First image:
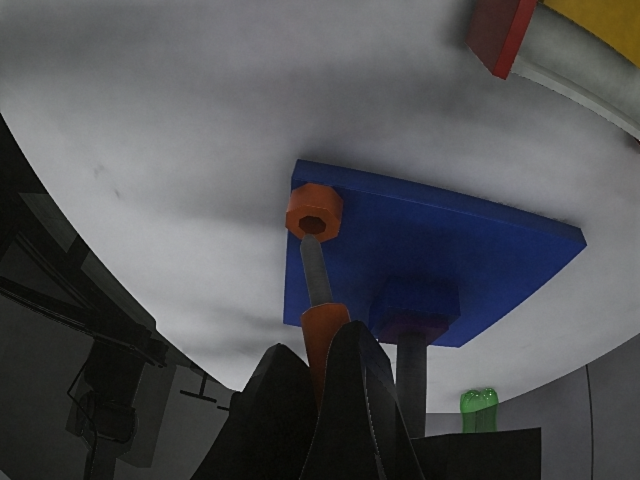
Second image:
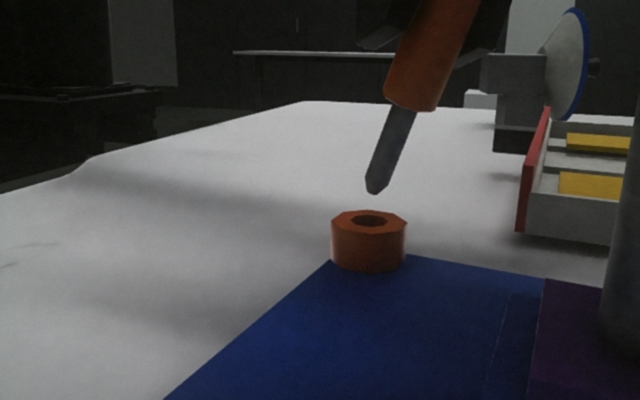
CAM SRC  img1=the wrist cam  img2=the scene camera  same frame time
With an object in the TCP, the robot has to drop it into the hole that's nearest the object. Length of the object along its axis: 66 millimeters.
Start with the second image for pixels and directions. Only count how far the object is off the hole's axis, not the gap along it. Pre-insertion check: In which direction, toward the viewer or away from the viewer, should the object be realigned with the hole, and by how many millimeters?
Toward the viewer, 2.9 mm
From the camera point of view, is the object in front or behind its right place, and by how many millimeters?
Behind, 2.9 mm
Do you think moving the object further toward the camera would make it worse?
No
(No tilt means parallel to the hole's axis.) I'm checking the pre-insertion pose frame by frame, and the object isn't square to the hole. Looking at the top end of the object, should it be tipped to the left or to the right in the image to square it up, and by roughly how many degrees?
To the left, about 17.0°
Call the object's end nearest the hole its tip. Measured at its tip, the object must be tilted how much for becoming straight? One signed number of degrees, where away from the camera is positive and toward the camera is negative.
-9.8°
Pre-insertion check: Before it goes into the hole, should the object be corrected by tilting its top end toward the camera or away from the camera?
Its top end should be tilted 9.8° away from the camera.
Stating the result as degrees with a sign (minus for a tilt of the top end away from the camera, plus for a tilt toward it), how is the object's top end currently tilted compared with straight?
+9.8°
